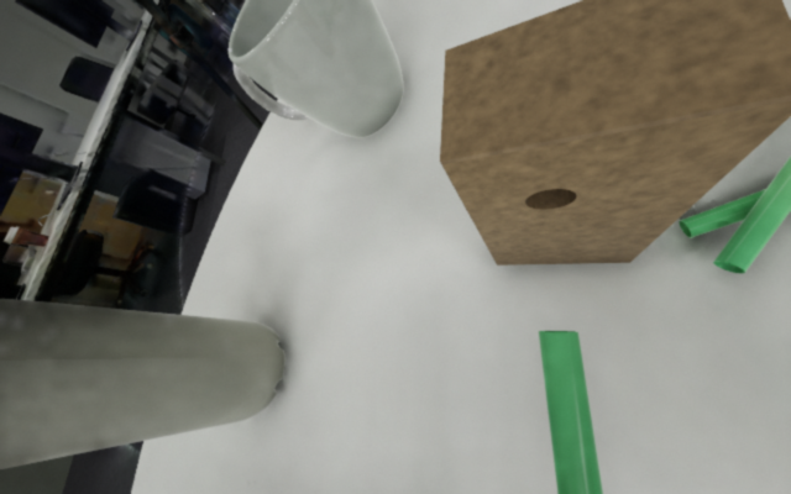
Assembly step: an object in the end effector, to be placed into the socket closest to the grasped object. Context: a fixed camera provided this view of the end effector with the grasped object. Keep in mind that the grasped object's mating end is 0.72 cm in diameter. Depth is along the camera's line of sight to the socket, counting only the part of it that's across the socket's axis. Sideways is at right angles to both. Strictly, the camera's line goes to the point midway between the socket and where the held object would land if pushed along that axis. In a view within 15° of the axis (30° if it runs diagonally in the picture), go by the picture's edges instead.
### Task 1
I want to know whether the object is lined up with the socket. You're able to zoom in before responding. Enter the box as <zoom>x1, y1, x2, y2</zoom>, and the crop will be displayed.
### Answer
<zoom>250, 14, 730, 494</zoom>
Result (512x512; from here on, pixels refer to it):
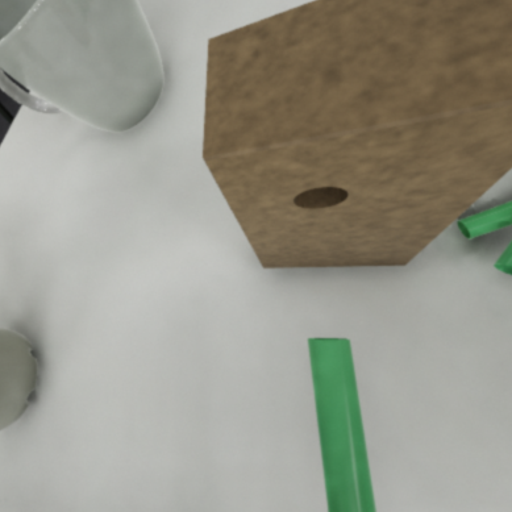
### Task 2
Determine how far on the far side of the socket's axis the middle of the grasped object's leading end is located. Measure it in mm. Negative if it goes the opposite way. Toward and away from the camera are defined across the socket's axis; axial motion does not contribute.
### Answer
-4.9
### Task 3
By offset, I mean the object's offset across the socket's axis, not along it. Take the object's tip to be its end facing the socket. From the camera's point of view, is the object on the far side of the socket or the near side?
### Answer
The near side
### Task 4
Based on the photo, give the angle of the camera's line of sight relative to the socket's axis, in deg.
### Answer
65°
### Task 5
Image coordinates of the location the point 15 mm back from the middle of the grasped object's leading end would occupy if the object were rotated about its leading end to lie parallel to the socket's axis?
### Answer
(334, 425)
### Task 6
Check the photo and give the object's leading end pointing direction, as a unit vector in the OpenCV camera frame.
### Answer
[0.00, -0.97, 0.25]
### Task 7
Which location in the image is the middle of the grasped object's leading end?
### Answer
(328, 338)
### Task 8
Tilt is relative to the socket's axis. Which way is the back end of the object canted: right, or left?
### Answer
It's canted right.
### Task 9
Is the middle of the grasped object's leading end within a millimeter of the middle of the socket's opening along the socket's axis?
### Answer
No
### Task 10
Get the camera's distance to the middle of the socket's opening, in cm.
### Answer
8.2 cm
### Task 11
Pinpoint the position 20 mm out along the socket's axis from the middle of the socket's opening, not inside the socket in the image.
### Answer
(326, 282)
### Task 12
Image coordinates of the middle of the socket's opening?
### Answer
(319, 198)
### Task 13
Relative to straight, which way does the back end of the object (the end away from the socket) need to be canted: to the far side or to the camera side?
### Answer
Camera side
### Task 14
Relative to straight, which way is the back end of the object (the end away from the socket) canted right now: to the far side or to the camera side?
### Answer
Far side
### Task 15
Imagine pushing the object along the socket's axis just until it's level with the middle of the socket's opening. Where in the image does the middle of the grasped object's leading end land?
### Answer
(317, 189)
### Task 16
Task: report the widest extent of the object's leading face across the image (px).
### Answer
43 px
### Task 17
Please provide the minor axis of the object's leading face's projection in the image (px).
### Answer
1 px
